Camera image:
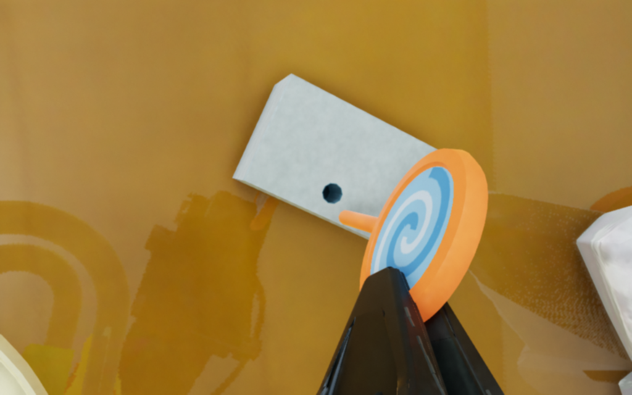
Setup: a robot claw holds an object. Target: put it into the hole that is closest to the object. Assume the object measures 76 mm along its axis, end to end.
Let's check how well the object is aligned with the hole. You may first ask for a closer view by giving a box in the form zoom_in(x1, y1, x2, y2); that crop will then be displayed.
zoom_in(300, 170, 400, 270)
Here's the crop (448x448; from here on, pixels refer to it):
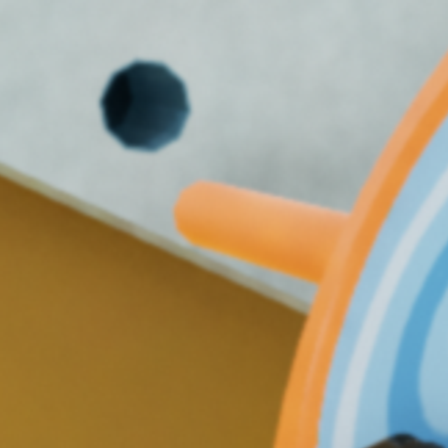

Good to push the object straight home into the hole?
No. Shift the object 6.4 mm up in the image and 2.8 mm closer to the camera. Then push it straight in.

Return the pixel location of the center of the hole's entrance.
(145, 106)

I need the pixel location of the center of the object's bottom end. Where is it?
(199, 211)

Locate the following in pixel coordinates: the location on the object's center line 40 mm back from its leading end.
(417, 272)

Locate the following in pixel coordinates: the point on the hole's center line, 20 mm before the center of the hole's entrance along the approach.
(230, 122)

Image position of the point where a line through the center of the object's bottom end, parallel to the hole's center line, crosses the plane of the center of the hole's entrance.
(159, 199)

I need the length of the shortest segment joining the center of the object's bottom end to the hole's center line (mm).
7.0 mm
